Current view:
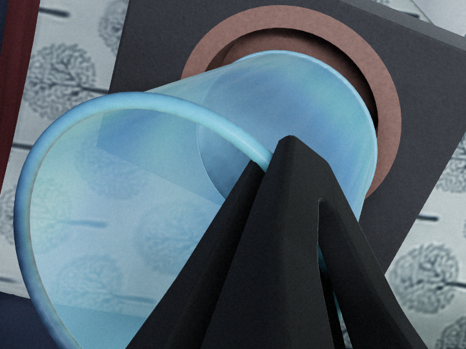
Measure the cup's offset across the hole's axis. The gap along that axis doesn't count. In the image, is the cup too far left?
No

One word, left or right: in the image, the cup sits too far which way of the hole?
right

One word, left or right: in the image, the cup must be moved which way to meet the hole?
left

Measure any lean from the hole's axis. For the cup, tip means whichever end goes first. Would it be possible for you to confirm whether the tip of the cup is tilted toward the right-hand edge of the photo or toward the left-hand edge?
It is tilted toward the right-hand edge.

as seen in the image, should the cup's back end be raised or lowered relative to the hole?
it should be lowered.

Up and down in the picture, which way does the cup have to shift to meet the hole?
Up
